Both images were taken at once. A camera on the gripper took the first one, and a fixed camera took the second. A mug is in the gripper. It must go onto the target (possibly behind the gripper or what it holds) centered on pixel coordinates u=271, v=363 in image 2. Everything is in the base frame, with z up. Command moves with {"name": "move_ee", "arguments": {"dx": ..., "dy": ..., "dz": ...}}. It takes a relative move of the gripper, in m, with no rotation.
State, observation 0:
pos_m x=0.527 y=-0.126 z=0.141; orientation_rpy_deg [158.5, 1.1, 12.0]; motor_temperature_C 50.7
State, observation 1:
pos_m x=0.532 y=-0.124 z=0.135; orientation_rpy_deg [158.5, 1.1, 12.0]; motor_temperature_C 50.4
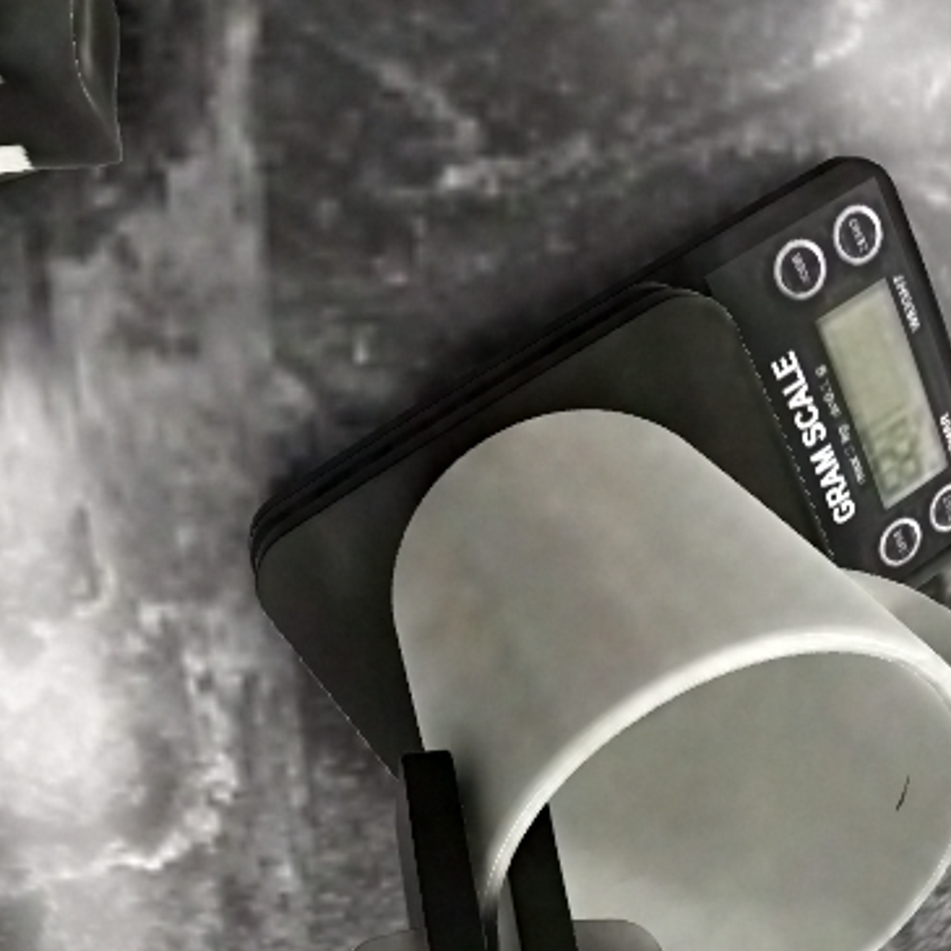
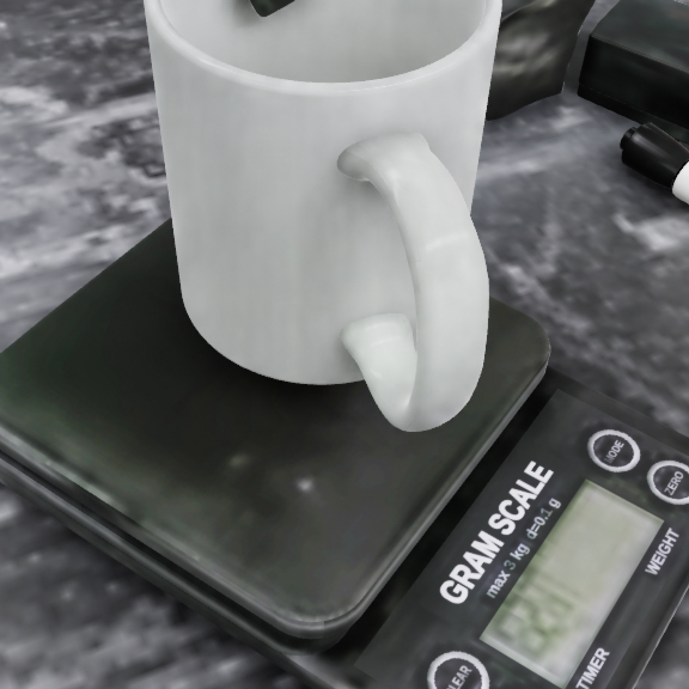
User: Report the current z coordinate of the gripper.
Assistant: 0.135

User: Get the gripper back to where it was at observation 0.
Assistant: {"name": "move_ee", "arguments": {"dx": -0.005, "dy": -0.002, "dz": 0.006}}

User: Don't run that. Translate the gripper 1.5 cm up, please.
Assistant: {"name": "move_ee", "arguments": {"dx": 0.000, "dy": 0.000, "dz": 0.015}}
